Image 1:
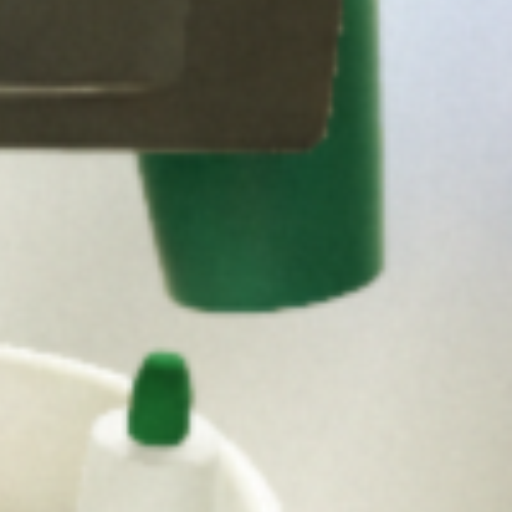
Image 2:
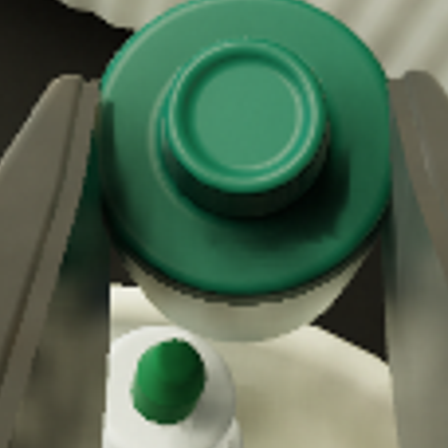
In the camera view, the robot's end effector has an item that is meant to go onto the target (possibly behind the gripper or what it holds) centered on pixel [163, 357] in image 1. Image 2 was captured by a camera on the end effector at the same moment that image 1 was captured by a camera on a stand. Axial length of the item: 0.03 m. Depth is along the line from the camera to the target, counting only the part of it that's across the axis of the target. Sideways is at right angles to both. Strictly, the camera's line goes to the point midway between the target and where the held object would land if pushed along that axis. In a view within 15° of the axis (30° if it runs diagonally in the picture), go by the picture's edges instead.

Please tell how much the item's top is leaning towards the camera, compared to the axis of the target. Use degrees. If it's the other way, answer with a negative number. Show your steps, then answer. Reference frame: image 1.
If it were straight, the item would be seen about 66° from end-on
It's seen about 74° from end-on
Its top leans 74 - 66 = 8° away from the camera, so its lower end points towards the camera
So: -8

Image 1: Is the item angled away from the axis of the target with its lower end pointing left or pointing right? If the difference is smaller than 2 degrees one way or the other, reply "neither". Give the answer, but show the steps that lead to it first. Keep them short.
Lower end at [274, 282]
10 mm back along its center line: [261, 153]
If it were straight, that would be at [277, 158]
The difference has a component of 16.1 px left
At about 13.46 px/mm, that's 16.1 / 13.46 = 1.2 mm
Its top leans asin(1.2 / 10) = 7° that way, so its lower end points right
So: Right

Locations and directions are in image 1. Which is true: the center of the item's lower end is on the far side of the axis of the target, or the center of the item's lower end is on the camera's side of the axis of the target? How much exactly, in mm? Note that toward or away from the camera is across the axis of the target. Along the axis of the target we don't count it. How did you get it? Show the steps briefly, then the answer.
Image 1: lower end at [274, 282], target at [163, 357]
Image 2: lower end at [241, 225], target at [177, 361]
Let g be the gap along the axis, d the offset away from image 1's camera, and s the offset to the right in image 1
s ≈ 8.7 mm
In image 1 it looks 5.5 mm out along the axis: 0.89 g + 0.45 d - 0.02 s = 5.5
In image 2 it looks -0.9 mm across the axis (right is positive): -0.96 d - 0.28 s = -0.9
Solving: g = 7.2 mm, d = -1.6 mm
So: 1.6 mm to the camera's side
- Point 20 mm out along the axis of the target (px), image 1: [161, 116]
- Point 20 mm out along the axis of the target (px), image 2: [222, 282]
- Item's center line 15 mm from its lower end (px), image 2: [240, 171]
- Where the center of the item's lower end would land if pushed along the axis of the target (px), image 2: [225, 255]
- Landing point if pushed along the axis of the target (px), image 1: [271, 365]
